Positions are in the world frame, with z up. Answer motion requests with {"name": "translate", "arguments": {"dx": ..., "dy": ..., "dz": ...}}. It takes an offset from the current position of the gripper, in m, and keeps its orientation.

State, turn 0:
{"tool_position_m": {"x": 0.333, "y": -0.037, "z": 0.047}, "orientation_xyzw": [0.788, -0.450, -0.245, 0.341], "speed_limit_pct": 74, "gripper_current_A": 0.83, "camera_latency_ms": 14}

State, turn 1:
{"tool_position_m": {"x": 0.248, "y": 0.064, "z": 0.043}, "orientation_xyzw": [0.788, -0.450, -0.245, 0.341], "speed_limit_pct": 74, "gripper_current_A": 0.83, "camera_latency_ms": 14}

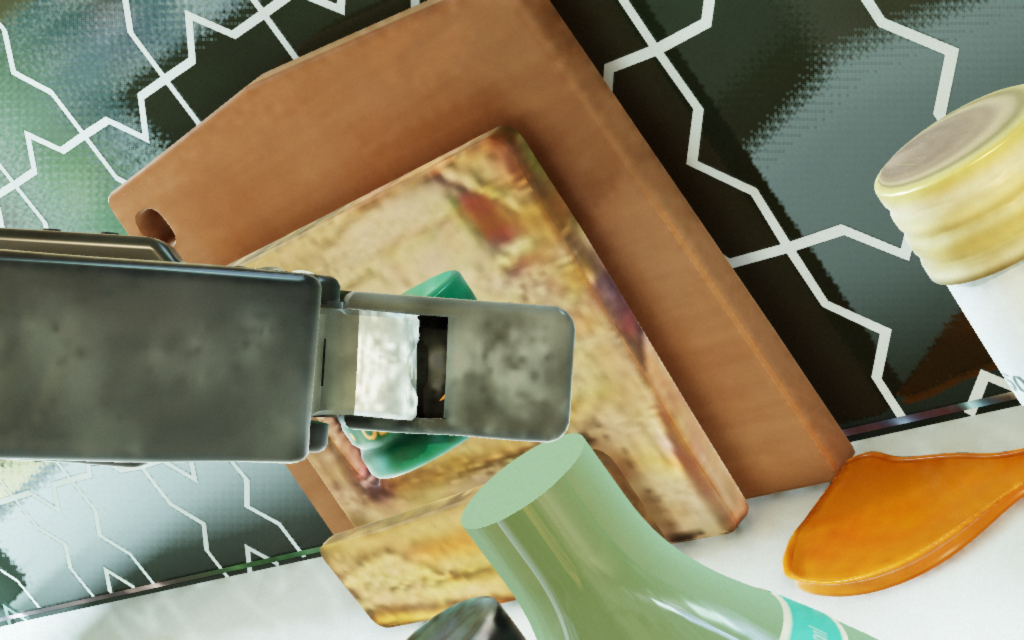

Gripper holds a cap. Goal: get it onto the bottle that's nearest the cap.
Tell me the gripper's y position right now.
0.064 m
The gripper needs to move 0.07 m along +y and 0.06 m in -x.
{"name": "translate", "arguments": {"dx": -0.060, "dy": 0.070, "dz": 0.000}}
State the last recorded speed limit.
74%
